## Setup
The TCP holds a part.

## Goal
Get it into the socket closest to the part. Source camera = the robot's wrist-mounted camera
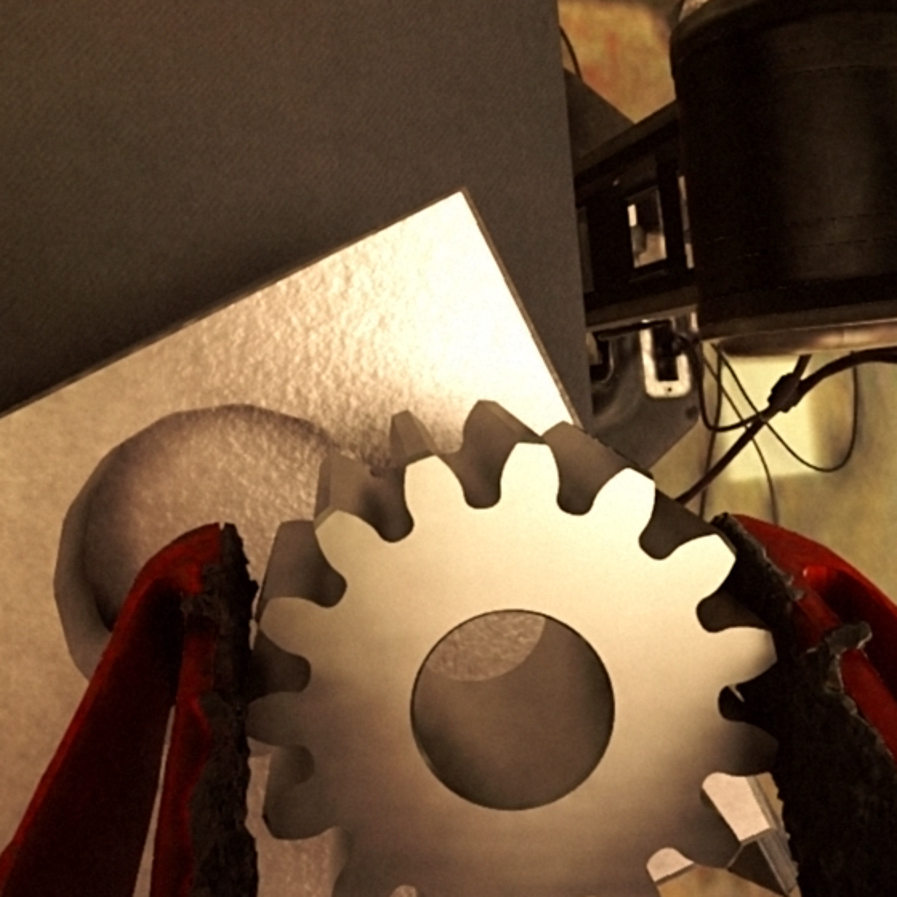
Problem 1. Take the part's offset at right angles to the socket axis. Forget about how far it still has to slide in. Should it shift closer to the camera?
No

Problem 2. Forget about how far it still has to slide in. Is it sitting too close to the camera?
Yes

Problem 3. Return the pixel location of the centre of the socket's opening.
[232, 581]

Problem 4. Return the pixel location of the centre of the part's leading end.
[471, 605]

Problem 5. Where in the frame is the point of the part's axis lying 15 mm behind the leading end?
[492, 660]

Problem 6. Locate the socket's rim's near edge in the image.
[238, 403]

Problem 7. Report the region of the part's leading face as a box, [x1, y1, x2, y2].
[262, 399, 676, 807]

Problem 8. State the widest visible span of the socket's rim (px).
356

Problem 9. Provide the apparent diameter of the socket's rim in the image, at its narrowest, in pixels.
349

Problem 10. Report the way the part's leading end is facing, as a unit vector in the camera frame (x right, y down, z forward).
[0.00, -0.04, 1.00]

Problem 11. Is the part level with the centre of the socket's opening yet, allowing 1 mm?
no

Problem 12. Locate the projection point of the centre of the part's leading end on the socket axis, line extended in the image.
[203, 655]

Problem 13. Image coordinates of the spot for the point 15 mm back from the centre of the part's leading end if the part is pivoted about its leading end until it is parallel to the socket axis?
[491, 660]

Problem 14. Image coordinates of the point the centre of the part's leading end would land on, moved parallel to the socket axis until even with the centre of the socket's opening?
[447, 542]
